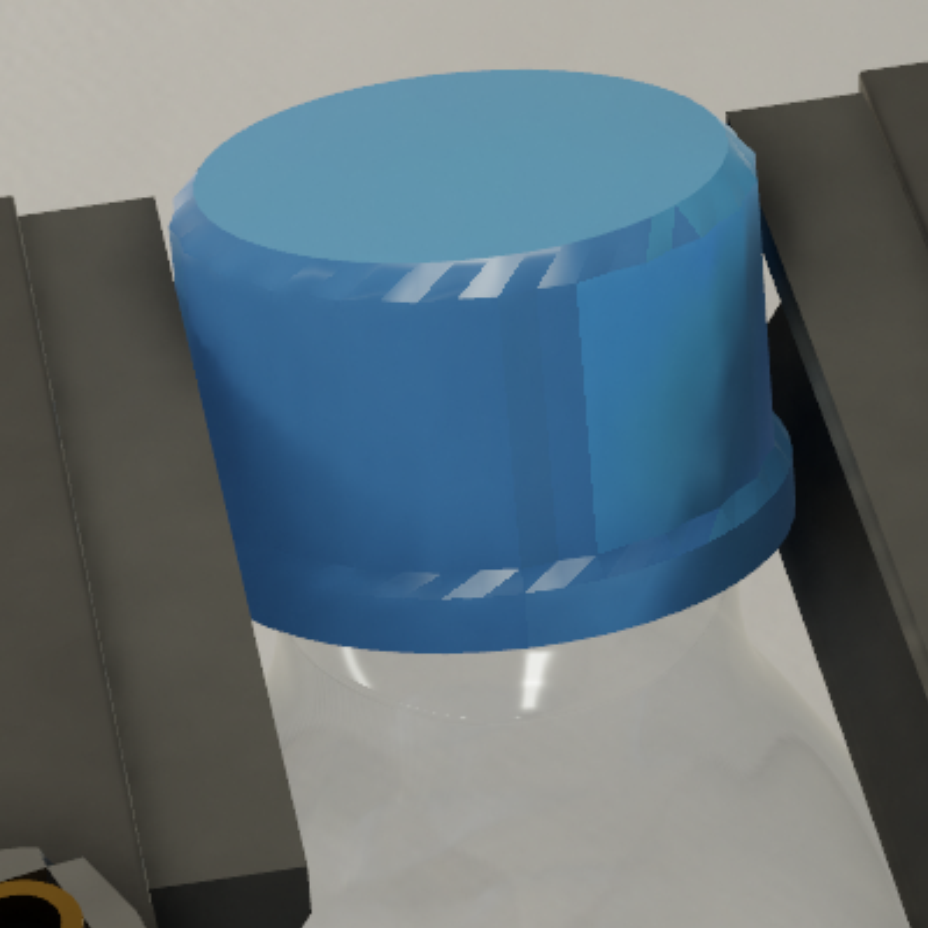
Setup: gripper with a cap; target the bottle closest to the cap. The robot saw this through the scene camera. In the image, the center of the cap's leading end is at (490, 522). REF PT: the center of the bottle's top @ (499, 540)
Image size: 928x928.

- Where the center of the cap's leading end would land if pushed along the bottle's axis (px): (497, 606)
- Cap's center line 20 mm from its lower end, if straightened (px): (468, 255)
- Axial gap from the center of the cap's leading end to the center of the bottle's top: 6.7 mm

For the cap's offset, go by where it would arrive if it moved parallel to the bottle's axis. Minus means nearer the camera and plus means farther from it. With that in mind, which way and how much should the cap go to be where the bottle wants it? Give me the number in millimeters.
+5.0 mm

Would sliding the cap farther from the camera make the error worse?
No

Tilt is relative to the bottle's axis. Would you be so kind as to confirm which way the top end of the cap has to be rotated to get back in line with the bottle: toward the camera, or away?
Toward

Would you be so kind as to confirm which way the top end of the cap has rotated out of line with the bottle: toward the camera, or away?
Away
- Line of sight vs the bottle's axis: 44°
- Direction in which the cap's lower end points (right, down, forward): [0.12, 0.90, 0.41]
